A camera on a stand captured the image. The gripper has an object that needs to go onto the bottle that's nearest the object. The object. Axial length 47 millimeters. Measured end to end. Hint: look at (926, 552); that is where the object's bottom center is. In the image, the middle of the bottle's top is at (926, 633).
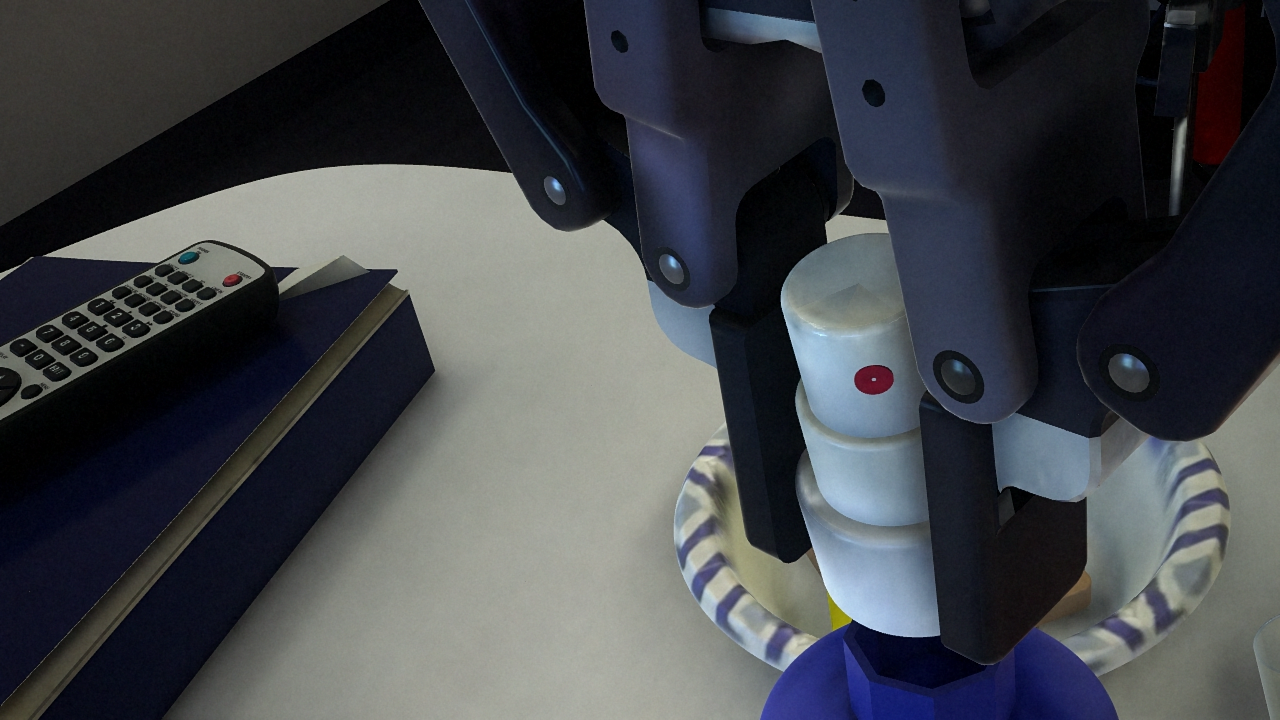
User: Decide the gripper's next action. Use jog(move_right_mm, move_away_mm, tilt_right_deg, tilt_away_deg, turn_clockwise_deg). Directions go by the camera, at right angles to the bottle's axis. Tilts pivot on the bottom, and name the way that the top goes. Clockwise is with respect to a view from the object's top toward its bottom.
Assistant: jog(-0.8, -1.6, 6, 7, 0)

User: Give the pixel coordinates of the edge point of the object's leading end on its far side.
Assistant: (918, 476)

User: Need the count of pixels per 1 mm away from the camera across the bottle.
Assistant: 5.5

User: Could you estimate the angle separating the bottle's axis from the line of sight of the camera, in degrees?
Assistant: 44

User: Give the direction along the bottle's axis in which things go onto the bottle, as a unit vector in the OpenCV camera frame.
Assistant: [0.17, 0.82, 0.55]

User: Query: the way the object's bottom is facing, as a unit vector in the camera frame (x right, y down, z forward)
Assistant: [0.29, 0.73, 0.62]

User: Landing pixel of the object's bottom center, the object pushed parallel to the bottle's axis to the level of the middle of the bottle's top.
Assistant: (932, 623)

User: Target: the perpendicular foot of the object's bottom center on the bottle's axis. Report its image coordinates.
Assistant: (920, 562)
